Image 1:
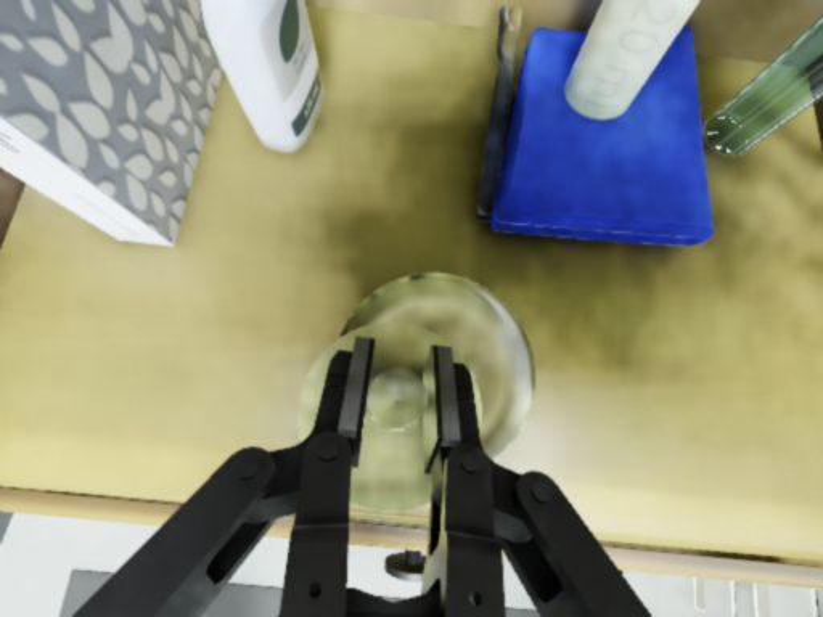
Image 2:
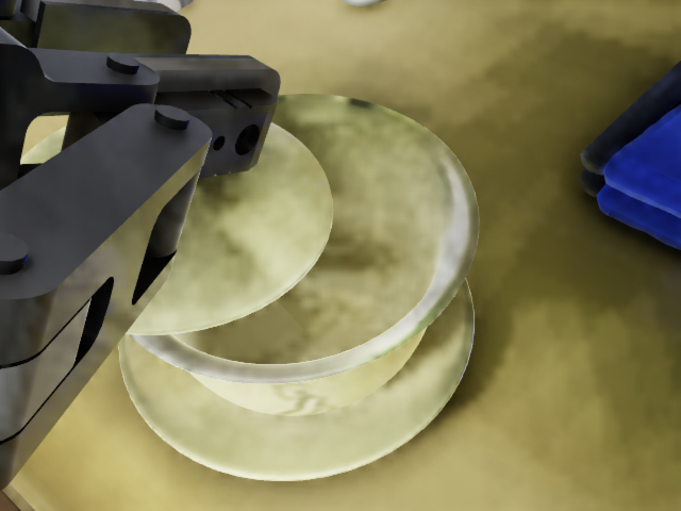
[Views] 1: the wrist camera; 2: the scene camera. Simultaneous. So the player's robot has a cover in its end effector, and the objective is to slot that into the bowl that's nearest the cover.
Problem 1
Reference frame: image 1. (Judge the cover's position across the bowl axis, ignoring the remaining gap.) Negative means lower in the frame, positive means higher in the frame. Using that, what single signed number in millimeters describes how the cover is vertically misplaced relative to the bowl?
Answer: -17.4 mm
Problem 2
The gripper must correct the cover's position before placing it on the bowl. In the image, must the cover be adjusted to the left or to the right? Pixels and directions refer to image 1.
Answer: To the right
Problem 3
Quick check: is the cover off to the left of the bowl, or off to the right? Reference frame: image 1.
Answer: It's off to the left.
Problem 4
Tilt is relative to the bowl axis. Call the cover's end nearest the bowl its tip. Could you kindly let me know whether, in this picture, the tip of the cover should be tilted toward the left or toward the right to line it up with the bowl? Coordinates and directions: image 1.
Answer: The tip should be tilted toward the right.
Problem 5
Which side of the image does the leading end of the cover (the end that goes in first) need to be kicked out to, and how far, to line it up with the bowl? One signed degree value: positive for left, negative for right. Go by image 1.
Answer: -3°
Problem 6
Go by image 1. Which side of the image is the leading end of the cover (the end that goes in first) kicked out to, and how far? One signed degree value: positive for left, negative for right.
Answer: 3°
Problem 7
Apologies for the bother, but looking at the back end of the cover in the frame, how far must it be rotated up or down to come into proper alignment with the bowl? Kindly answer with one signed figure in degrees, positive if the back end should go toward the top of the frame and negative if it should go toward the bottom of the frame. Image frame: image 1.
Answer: -7°
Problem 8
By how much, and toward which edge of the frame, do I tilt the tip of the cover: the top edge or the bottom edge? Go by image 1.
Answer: 7° toward the top edge
